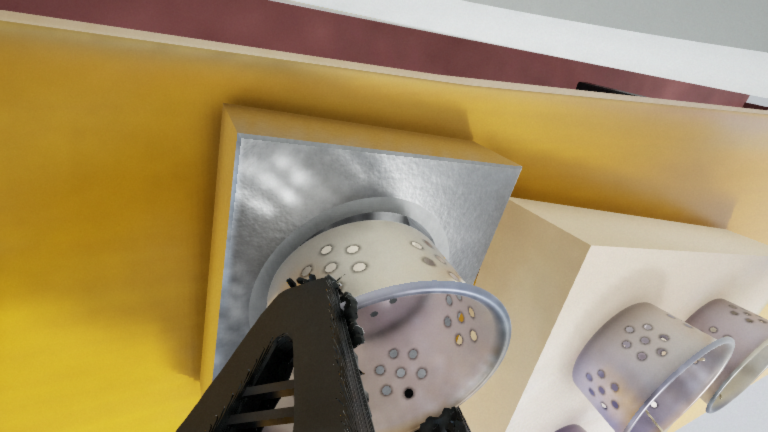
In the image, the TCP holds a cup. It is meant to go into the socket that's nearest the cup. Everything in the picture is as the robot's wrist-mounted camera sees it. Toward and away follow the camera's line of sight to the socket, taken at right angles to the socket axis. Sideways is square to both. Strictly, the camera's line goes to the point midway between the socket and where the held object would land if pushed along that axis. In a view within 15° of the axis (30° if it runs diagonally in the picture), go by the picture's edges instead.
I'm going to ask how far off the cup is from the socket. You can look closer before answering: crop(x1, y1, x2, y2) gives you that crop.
crop(100, 72, 460, 432)
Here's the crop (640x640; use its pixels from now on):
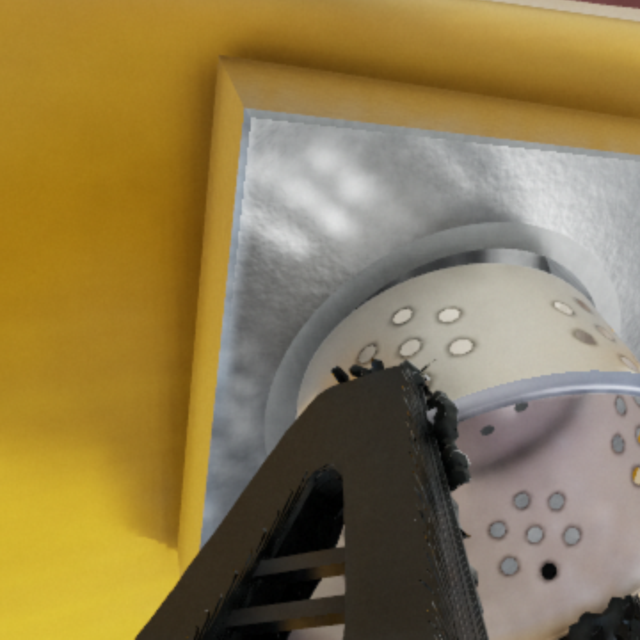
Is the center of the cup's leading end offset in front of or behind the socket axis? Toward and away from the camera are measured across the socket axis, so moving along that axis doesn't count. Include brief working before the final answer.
Leading end at (457, 382), socket at (462, 393)
Gap along the axis ≈ 5.2 mm
Pushed straight in, it lands at (447, 366)
Its miss has a component of 30.2 px toward the viewer
Scale that way ≈ 3.48 px/mm
Offset = 30.2 / 3.48 = 8.7 mm
=> In front
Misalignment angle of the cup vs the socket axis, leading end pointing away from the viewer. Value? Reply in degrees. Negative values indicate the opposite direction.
-2
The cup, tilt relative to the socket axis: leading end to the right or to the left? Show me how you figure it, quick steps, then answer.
Leading end at (457, 382)
30 mm back along its center line: (503, 517)
If it were straight, that would be at (530, 497)
The difference has a component of 33.7 px to the left
At about 6.37 px/mm, that's 33.7 / 6.37 = 5.3 mm
Its rear end leans asin(5.3 / 30) = 10° that way, so its leading end points to the right
=> Right
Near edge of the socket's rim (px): (391, 281)
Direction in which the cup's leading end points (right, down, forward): [-0.30, -0.58, 0.76]
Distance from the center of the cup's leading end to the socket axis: 8.7 mm
